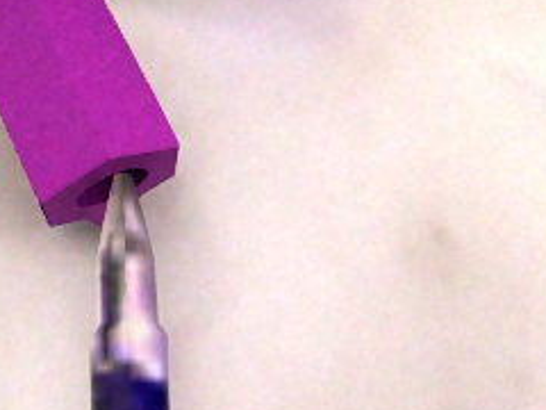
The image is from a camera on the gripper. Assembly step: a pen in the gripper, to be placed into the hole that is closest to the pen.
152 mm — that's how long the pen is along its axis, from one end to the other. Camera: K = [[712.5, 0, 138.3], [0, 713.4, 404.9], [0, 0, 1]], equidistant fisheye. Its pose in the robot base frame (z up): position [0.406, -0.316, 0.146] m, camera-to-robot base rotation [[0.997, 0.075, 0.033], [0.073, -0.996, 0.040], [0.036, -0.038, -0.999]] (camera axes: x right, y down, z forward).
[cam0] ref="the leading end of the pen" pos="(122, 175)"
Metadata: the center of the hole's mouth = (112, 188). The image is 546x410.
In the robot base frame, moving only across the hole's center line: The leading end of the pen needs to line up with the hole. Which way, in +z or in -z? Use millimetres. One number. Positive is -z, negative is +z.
6.5
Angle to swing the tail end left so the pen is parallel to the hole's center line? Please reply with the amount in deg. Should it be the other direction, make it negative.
-21
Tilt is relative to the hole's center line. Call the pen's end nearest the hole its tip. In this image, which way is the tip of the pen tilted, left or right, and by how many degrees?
Right, 21 degrees
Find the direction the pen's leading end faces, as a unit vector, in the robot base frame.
[-0.12, 0.99, 0.00]
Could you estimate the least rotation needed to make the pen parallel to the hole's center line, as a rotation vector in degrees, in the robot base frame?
[0, 0, 22]
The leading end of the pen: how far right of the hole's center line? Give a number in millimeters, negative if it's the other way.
2.5
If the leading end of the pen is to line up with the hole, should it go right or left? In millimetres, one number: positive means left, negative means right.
2.5
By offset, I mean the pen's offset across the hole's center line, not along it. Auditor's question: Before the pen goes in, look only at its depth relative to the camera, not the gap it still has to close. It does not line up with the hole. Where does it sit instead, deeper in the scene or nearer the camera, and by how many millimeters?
Nearer the camera, 6.2 mm
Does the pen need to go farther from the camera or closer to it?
Farther from the camera, by 6.2 mm.
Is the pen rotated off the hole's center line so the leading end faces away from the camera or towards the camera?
Away
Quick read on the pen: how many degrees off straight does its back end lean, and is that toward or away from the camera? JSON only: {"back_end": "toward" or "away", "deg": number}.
{"back_end": "toward", "deg": 3}
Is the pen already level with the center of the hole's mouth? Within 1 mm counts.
Yes
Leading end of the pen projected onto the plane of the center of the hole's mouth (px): (120, 171)
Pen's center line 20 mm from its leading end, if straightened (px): (174, 286)
